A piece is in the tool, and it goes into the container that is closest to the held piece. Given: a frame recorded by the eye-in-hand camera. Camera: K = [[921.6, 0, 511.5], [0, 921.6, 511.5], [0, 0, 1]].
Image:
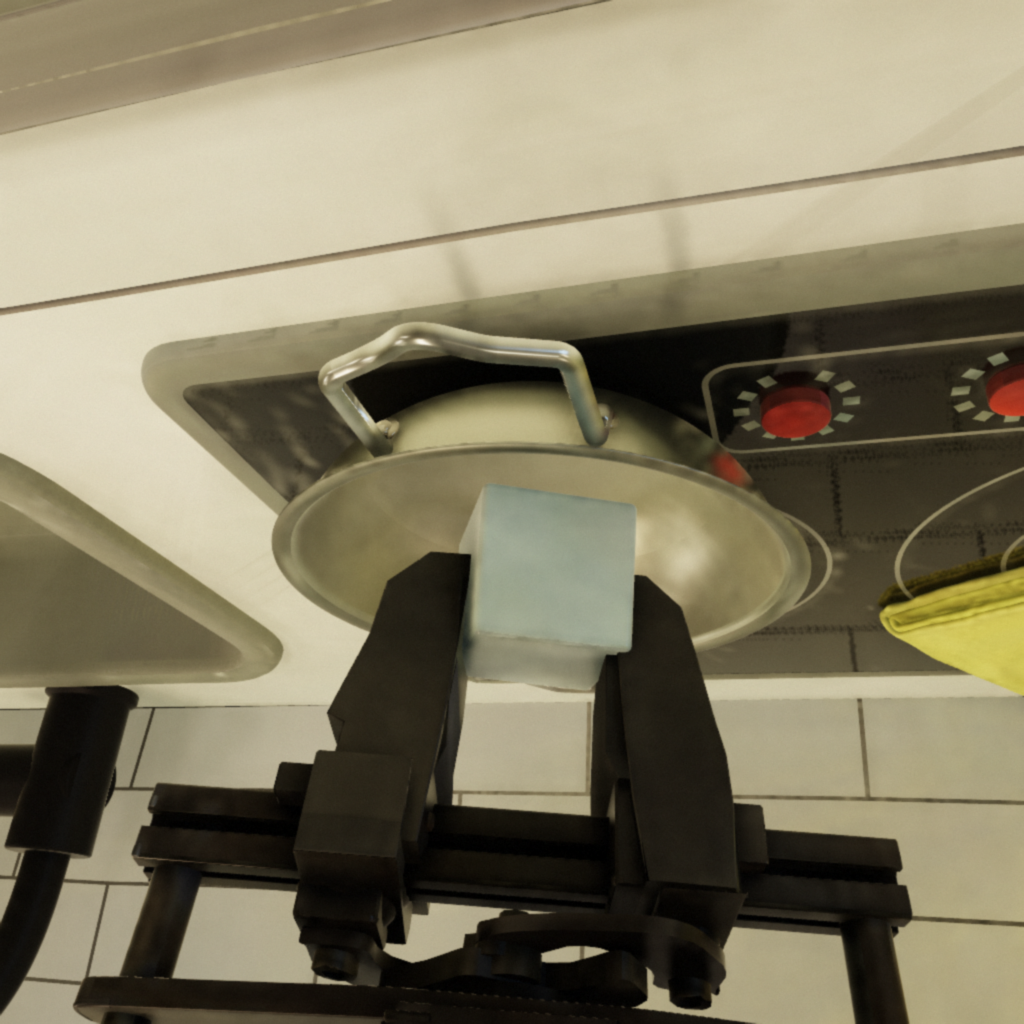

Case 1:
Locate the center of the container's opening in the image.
(538, 581)
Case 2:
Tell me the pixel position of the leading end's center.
(544, 523)
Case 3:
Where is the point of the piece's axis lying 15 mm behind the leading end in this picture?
(539, 611)
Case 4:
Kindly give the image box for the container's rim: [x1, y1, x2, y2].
[293, 456, 792, 659]
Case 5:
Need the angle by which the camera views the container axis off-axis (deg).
67
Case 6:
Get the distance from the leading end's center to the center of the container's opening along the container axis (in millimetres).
1
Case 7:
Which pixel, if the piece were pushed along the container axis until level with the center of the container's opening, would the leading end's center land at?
(545, 516)
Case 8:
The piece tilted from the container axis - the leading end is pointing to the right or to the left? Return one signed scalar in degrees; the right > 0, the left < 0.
0
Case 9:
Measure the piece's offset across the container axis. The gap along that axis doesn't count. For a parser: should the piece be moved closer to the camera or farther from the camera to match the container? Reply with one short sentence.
It should be moved farther from the camera.
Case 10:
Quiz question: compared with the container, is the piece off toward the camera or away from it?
Toward it
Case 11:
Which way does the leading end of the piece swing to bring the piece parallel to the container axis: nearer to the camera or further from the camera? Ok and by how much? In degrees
2° further
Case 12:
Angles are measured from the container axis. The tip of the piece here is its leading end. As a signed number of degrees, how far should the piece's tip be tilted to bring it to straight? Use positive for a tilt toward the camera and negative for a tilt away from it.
-2°
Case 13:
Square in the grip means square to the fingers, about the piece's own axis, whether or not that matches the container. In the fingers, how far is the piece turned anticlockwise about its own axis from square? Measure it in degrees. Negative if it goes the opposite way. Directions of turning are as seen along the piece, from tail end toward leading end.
-12
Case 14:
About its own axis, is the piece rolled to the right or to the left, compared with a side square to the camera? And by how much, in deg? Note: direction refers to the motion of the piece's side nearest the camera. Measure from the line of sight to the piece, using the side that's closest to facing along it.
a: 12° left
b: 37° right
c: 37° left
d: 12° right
d
